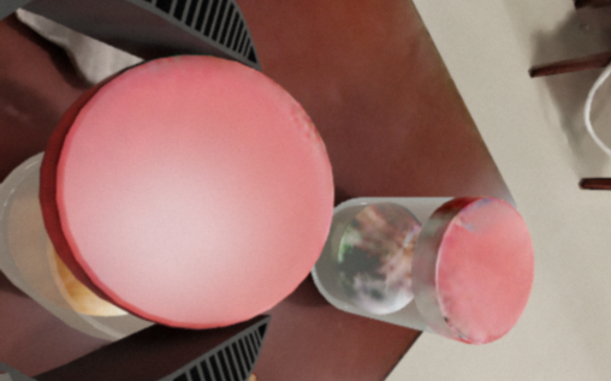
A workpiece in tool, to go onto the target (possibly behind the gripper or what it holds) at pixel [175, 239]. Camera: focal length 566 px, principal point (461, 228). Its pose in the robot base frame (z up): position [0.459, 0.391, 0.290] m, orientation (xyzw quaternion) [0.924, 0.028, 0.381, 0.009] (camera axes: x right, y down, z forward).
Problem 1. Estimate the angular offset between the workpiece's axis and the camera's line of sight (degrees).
21°
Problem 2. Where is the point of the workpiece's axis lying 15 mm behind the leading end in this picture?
(218, 193)
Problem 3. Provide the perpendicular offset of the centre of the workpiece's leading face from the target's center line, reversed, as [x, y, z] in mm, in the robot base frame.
[0.6, -13.8, 0.0]
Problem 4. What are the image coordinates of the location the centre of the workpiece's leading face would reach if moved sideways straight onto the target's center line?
(195, 242)
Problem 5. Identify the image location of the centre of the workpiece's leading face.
(195, 193)
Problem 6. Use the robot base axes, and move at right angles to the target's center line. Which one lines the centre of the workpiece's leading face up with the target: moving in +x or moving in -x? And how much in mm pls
+x, 0.6 mm
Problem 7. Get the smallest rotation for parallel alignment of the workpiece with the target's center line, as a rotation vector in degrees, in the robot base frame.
[0, -1, 0]
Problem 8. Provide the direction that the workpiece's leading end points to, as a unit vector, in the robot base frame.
[-0.02, 0.01, -1.00]
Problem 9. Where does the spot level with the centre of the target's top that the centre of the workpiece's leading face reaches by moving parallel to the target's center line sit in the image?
(176, 193)
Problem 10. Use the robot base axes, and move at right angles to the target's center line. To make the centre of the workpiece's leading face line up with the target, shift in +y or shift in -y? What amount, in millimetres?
-y, 13.8 mm
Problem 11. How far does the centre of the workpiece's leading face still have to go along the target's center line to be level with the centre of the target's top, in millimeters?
16.0 mm
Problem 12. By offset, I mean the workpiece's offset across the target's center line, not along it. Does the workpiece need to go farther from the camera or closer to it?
Farther from the camera, by 0.8 mm.
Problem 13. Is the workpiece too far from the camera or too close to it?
Too close to the camera, by 0.8 mm.
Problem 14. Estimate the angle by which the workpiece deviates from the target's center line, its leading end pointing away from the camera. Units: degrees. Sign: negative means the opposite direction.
-1
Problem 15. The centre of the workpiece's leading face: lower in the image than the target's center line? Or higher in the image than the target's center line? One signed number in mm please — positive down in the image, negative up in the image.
-13.8
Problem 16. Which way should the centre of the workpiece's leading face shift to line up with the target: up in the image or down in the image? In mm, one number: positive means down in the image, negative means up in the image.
13.8
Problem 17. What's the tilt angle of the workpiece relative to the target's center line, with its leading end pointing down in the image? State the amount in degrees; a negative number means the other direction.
0
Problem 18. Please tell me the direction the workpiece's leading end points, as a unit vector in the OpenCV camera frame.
[-0.72, -0.05, 0.69]
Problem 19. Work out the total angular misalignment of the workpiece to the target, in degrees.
1°
